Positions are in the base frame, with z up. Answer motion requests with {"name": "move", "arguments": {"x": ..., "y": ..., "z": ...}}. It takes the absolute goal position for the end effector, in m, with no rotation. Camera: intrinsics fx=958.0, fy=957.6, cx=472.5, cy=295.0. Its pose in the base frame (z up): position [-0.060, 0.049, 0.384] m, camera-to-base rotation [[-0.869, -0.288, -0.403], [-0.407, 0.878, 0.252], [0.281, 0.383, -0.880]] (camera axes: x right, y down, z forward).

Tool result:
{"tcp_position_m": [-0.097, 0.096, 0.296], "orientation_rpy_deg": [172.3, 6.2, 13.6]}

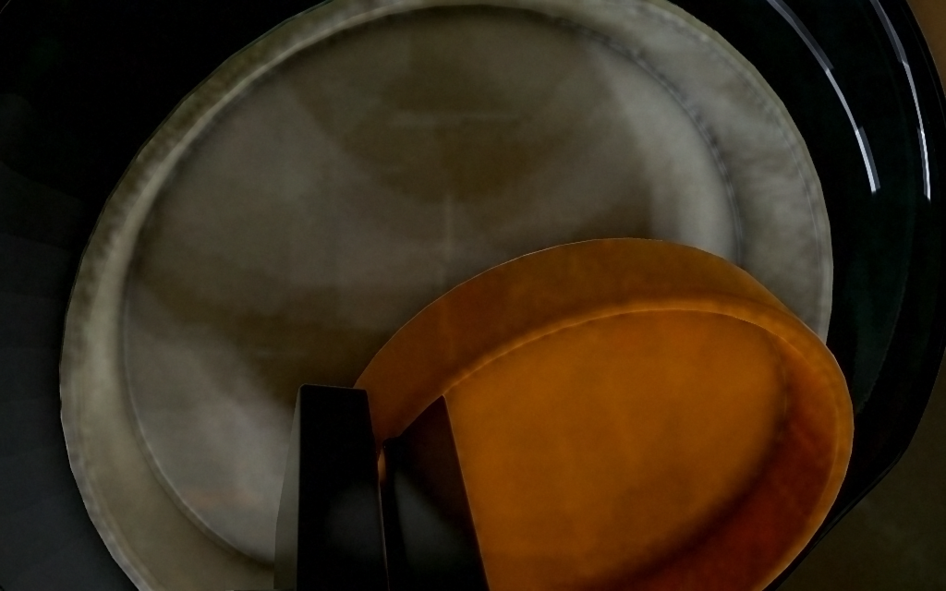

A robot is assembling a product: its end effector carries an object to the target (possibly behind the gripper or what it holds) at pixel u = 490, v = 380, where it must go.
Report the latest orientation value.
[172.3, 6.2, 13.6]
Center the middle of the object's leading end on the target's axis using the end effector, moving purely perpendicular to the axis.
{"name": "move", "arguments": {"x": -0.087, "y": 0.093, "z": 0.296}}
